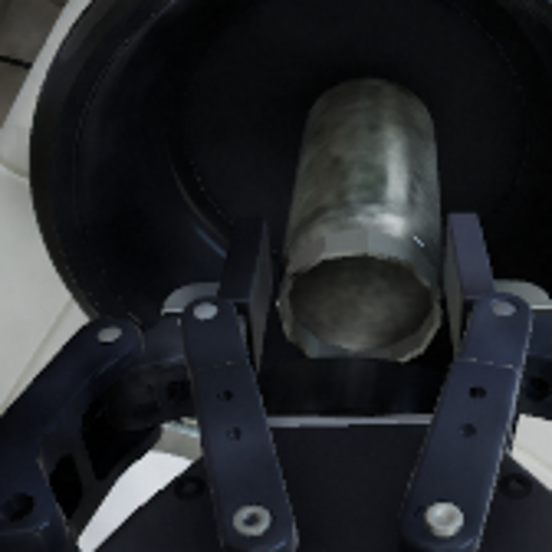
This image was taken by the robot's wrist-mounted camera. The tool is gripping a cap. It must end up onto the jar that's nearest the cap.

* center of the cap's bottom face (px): (356, 390)
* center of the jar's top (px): (359, 314)
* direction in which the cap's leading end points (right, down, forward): [0.07, -0.96, 0.28]
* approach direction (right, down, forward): [0.09, -0.73, 0.68]
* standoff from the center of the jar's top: 25.7 mm
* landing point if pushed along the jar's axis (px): (360, 309)
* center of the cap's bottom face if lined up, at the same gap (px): (354, 395)
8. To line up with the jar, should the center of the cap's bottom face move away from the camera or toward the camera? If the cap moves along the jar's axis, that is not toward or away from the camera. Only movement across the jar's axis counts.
away
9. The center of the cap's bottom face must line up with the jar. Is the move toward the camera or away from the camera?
away
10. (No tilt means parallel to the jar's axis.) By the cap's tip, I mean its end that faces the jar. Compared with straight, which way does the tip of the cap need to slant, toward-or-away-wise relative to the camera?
Away from the camera
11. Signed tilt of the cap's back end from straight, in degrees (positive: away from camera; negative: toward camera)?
+26.5°
